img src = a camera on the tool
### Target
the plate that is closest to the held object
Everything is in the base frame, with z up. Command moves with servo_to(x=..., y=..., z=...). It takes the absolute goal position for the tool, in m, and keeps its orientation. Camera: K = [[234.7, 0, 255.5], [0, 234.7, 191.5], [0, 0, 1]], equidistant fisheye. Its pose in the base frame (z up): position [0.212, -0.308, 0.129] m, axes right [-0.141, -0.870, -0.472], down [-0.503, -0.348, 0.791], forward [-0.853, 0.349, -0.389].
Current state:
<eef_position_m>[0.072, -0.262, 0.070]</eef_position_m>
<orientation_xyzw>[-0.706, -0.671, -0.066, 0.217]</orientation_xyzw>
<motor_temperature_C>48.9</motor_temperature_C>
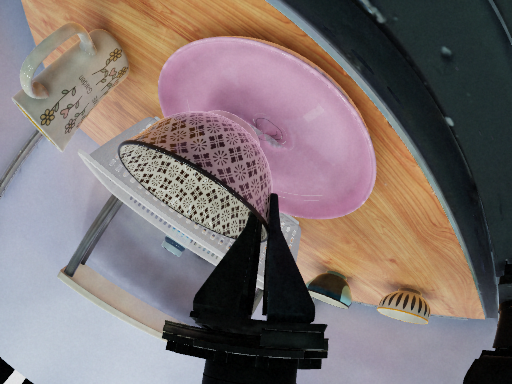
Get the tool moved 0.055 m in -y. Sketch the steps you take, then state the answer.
Now at [0.072, -0.262, 0.070]
Move by [0.000, -0.055, 0.000]
x: 0.072 + 0.000 = 0.072
y: -0.262 - 0.055 = -0.317
z: 0.070 + 0.000 = 0.070
Answer: servo_to(x=0.072, y=-0.317, z=0.070)

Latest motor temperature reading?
48.9 C
